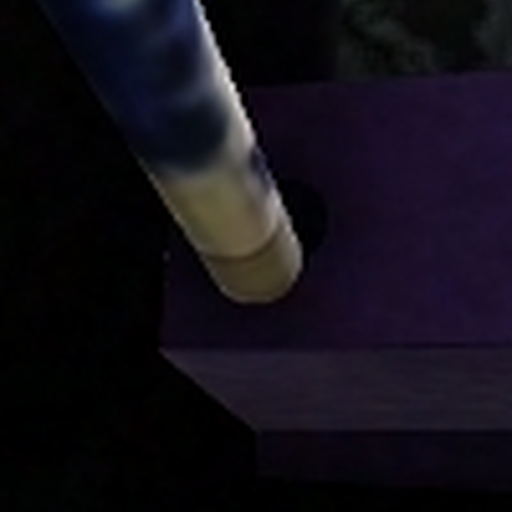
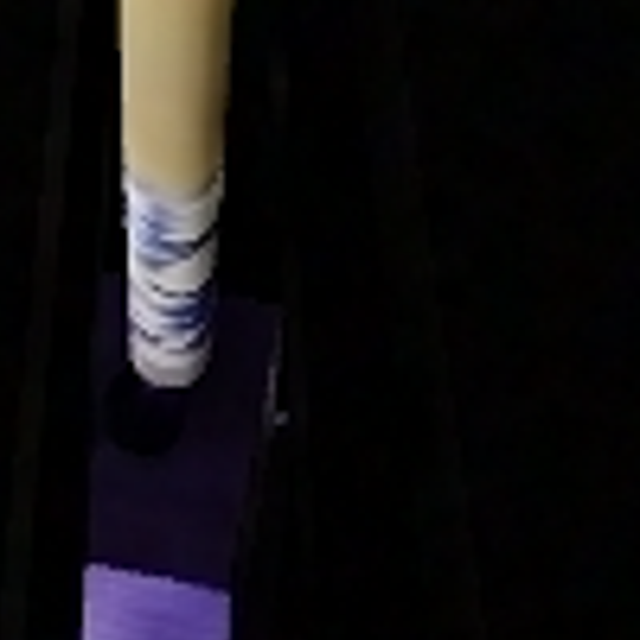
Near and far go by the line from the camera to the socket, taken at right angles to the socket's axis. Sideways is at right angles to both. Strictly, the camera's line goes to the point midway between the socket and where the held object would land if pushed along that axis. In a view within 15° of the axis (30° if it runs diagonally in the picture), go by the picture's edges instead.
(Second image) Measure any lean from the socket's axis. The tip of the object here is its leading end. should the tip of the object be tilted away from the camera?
no

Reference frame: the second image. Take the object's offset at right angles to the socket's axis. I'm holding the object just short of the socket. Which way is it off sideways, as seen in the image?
Right.

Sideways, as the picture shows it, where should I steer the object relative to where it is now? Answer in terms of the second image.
Further left

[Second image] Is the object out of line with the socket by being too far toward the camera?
No

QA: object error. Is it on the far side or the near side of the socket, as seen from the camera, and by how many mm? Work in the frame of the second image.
Far side, 4.8 mm

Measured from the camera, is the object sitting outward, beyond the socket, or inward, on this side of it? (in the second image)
Outward
